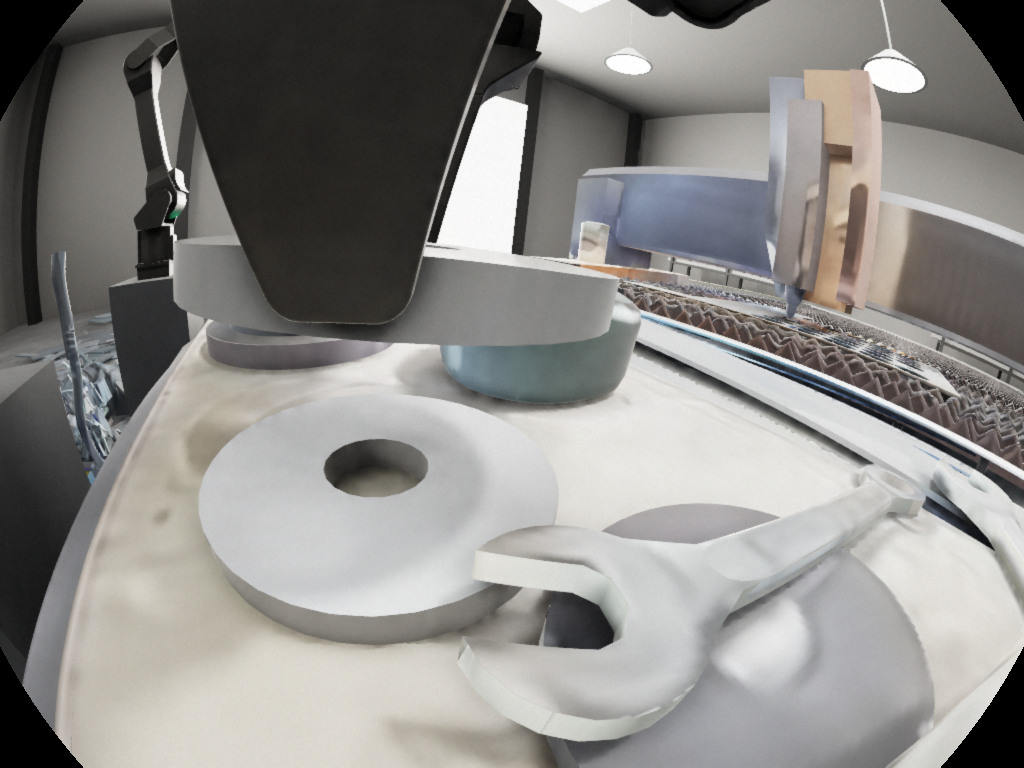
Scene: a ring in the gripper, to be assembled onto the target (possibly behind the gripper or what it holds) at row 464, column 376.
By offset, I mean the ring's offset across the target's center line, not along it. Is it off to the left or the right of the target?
right

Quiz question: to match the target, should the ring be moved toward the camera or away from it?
Toward it

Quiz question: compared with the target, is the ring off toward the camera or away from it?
Away from it

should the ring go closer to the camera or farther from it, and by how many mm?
closer to the camera, 0.8 mm

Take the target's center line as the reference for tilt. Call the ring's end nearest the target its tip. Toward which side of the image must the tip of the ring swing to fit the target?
Right

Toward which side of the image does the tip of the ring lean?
Left

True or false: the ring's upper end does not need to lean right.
true
